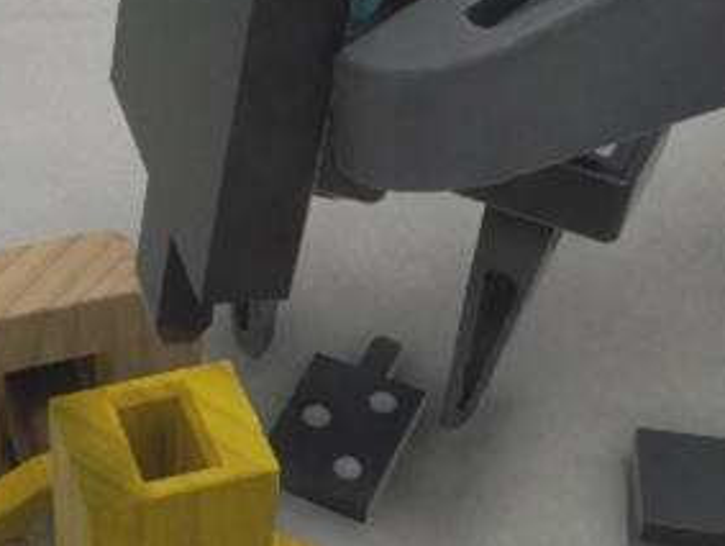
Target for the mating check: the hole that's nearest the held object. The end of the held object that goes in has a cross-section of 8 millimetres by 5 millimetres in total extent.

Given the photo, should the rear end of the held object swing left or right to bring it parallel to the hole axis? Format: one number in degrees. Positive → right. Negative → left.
-6
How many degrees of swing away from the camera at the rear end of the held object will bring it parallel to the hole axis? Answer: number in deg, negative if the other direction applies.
-4
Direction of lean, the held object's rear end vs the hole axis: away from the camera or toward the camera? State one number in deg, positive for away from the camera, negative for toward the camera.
4
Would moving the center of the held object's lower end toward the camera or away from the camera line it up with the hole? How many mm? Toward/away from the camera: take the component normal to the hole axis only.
away, 1.5 mm
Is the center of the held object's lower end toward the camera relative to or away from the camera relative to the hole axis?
toward
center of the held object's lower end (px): (169, 322)
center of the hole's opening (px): (161, 431)
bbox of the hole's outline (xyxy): [109, 383, 216, 481]
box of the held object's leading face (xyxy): [137, 293, 202, 351]
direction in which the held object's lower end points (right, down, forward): [-0.07, 0.81, 0.58]
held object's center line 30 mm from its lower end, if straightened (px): (174, 38)
